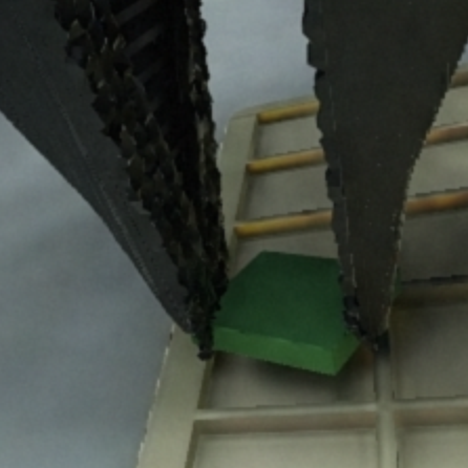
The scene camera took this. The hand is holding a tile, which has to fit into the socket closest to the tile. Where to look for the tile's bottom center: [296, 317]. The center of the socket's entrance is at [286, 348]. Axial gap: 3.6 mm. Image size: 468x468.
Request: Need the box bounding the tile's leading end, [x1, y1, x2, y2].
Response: [190, 271, 403, 376]
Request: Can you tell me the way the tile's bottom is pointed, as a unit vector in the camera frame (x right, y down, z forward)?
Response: [0.26, 0.85, 0.45]
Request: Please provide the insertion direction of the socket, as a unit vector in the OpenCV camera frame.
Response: [0.32, 0.80, 0.50]
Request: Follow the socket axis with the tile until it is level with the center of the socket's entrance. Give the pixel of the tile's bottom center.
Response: [299, 334]
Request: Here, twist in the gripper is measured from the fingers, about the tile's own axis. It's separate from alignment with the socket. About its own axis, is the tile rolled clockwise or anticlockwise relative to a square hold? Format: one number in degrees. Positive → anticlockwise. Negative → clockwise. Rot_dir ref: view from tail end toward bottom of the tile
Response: -18
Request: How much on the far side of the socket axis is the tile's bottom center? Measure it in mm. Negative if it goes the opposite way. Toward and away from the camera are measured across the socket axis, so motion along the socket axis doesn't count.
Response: 3
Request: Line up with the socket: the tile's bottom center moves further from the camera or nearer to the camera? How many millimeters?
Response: Nearer, 3 mm
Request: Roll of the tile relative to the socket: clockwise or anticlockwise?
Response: Clockwise
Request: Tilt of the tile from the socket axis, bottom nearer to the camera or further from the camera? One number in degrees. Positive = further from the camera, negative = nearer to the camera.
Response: -5
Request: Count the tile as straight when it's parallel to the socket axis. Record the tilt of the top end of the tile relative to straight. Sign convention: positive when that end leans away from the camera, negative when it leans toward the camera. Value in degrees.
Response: 5°
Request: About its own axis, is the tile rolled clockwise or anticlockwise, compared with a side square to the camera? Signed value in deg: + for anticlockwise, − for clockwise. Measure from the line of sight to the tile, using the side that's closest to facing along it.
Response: -31
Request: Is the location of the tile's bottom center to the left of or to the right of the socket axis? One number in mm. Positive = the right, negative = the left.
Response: 3
